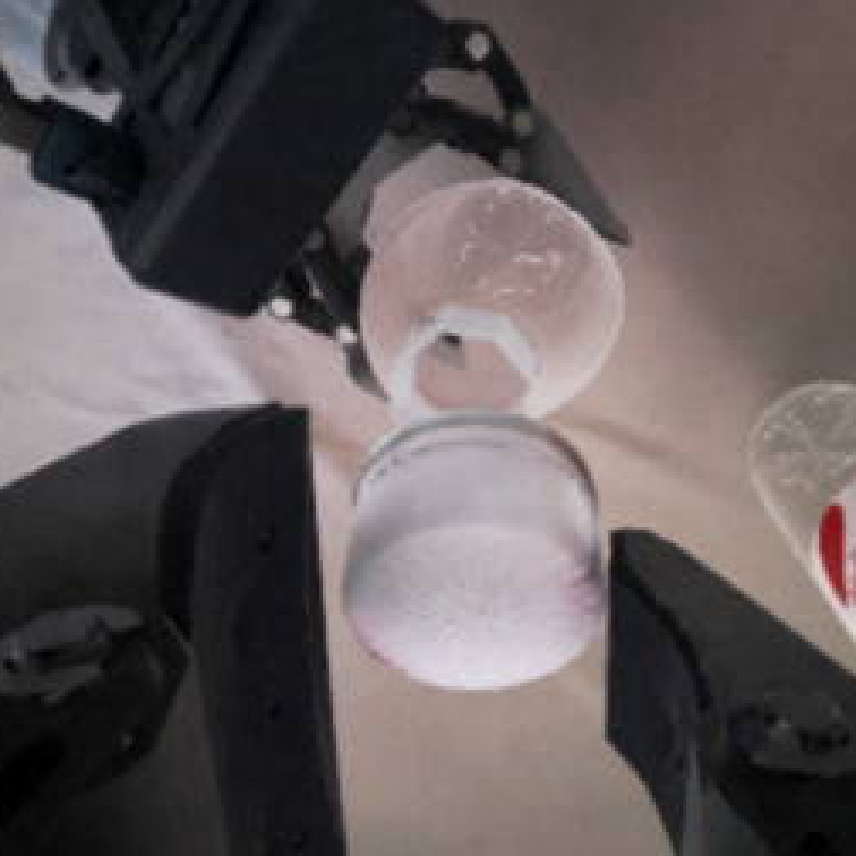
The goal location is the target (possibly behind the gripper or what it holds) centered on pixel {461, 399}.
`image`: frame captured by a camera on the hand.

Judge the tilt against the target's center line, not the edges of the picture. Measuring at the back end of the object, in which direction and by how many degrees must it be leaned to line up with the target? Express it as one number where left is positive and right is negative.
+9°
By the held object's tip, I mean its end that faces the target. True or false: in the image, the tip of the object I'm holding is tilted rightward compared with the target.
False
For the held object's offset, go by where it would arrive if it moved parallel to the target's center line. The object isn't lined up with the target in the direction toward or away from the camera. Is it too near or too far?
Too far
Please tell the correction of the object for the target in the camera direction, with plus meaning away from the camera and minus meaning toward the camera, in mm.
-2.4 mm
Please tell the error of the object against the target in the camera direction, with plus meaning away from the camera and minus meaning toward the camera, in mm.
+2.4 mm
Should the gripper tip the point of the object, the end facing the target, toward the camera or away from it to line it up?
Away from it
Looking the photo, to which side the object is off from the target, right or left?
Right
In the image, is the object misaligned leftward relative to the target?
No
